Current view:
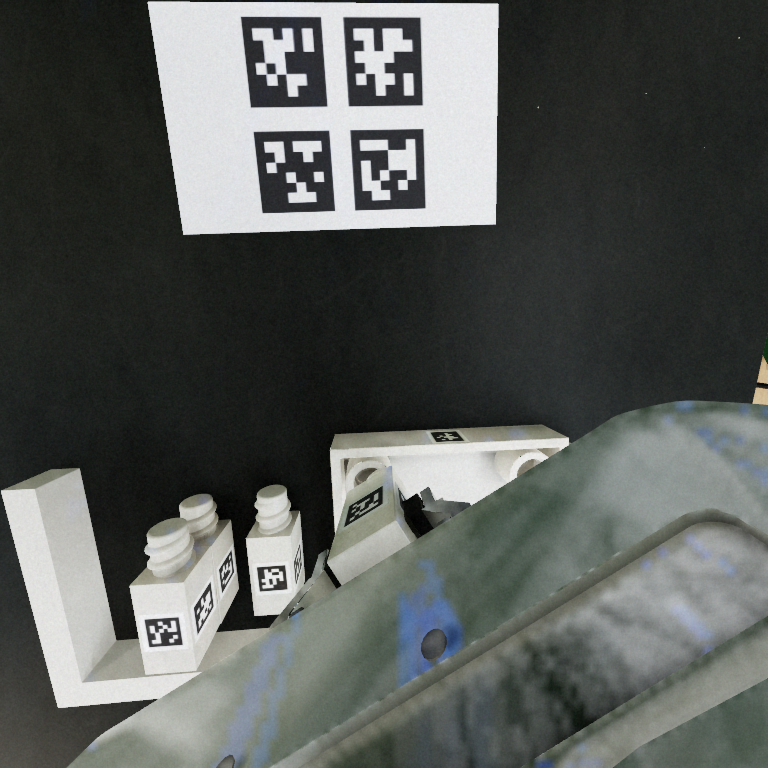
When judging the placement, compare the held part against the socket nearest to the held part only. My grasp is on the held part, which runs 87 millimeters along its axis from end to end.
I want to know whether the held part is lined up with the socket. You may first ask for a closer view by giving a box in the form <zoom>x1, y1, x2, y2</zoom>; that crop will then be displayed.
<zoom>280, 430, 470, 620</zoom>
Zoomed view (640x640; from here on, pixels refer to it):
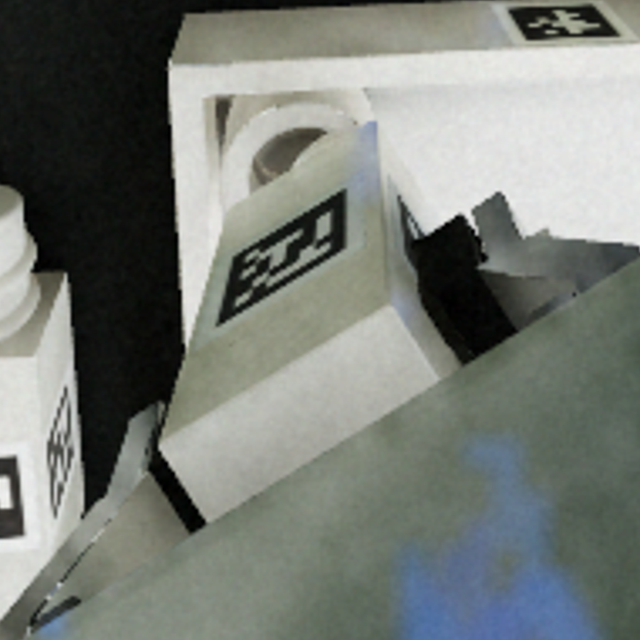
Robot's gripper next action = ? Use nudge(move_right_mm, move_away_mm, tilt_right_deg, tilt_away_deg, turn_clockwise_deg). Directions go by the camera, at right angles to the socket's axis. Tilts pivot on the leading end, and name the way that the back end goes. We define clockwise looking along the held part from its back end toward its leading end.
nudge(-7.8, 1.3, 3, 7, 0)
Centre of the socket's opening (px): (307, 181)
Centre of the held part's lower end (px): (347, 178)
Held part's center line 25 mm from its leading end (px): (346, 234)
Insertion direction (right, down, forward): [-0.06, -0.16, 0.98]
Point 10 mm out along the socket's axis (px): (308, 207)
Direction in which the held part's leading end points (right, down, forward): [0.00, -0.05, 1.00]
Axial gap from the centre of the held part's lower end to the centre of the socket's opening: 0.0027 m
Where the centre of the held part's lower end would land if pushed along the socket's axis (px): (346, 171)
